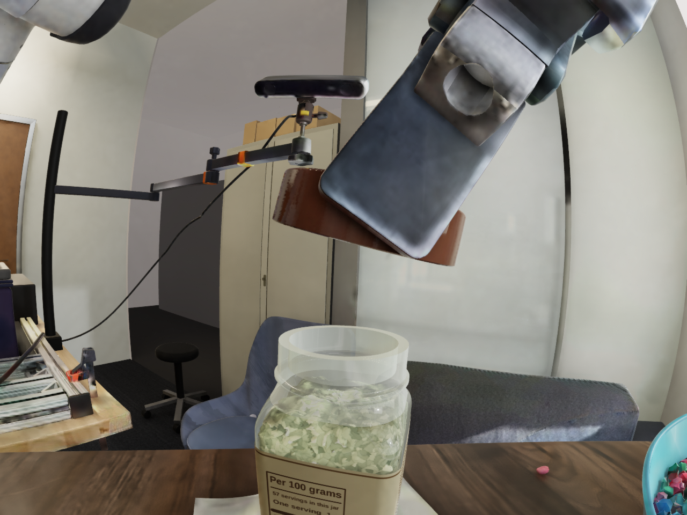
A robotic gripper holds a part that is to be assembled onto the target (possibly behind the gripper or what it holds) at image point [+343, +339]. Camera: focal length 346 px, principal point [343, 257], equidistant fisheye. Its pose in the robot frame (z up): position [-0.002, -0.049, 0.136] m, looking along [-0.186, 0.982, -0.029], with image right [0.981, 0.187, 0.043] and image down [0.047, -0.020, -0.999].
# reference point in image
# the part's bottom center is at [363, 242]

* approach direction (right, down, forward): [-0.04, 1.00, 0.03]
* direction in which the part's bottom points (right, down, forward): [-0.24, 0.96, 0.10]
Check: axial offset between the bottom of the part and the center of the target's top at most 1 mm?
no
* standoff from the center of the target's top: 28.2 mm
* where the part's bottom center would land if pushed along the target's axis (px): [358, 355]
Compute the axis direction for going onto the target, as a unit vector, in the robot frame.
[0.00, 0.00, -1.00]
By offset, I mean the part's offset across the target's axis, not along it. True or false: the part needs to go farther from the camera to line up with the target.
True
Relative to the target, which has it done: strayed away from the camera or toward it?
toward
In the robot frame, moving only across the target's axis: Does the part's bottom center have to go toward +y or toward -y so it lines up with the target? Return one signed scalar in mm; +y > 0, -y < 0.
+13.7
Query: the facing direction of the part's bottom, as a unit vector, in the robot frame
[-0.21, 0.03, -0.98]
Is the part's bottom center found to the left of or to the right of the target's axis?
right
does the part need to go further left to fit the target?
yes
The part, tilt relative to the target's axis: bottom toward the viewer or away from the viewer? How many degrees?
away, 4°
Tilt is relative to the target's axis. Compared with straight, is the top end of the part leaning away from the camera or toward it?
Toward
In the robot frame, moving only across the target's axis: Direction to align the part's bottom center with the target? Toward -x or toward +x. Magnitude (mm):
-x, 6.2 mm
